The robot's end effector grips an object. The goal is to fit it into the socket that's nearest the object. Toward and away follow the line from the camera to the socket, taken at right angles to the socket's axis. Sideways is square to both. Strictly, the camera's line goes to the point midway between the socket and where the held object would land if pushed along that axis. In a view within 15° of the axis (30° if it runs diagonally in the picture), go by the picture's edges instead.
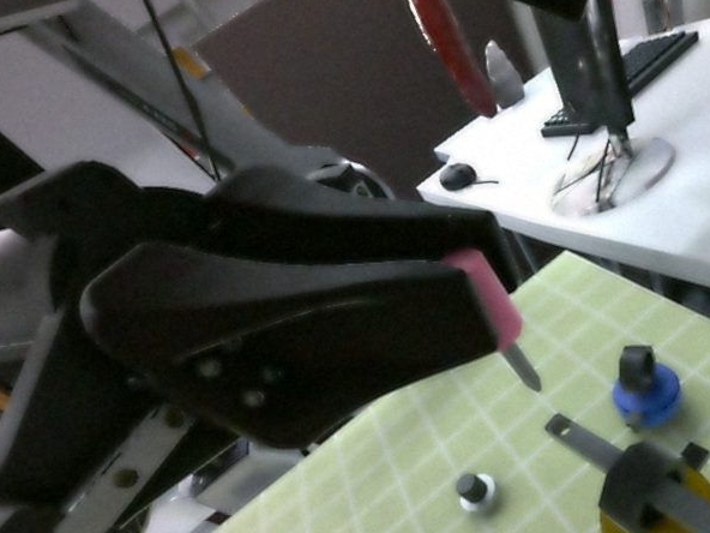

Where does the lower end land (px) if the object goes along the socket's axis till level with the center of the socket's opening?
(569, 432)
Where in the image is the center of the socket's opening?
(561, 427)
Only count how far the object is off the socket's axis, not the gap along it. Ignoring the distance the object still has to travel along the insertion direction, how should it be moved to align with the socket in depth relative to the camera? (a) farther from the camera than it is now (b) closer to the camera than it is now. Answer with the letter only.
a
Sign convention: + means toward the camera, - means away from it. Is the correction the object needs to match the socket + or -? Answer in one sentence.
The correction is -.
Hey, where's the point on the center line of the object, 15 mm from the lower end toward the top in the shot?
(517, 360)
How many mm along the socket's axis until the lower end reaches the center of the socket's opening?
26.6 mm
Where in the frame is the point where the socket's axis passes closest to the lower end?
(531, 385)
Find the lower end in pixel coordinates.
(539, 390)
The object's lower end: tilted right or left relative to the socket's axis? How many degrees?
0.5 deg right
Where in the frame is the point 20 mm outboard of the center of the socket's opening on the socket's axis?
(540, 396)
